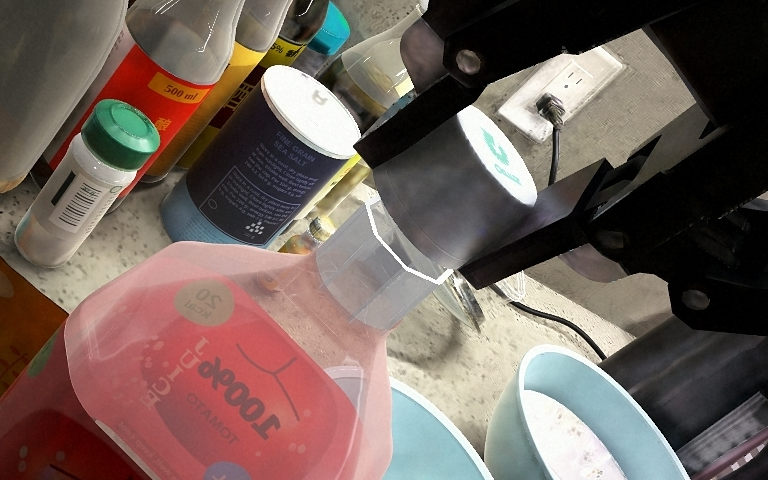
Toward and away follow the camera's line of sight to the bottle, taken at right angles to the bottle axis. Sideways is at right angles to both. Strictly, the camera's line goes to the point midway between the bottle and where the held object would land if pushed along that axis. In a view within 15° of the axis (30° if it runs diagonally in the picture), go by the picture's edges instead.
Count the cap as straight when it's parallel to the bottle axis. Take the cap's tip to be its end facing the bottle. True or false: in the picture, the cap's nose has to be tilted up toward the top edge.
False
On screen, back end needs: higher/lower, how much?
Higher, 6°
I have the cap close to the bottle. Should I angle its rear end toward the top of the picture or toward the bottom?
Top
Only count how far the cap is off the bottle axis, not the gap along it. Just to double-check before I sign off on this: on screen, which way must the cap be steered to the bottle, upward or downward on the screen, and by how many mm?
Downward, 3 mm
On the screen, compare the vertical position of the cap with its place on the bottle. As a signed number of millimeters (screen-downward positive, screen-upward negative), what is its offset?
-3 mm
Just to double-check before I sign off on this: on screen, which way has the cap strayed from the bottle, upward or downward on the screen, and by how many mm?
Upward, 3 mm
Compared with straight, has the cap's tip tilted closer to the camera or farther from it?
Closer to the camera.
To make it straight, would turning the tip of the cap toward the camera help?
No
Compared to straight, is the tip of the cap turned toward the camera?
Yes
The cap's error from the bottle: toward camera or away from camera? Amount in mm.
Away from camera, 4 mm.
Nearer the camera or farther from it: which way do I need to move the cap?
Nearer the camera.
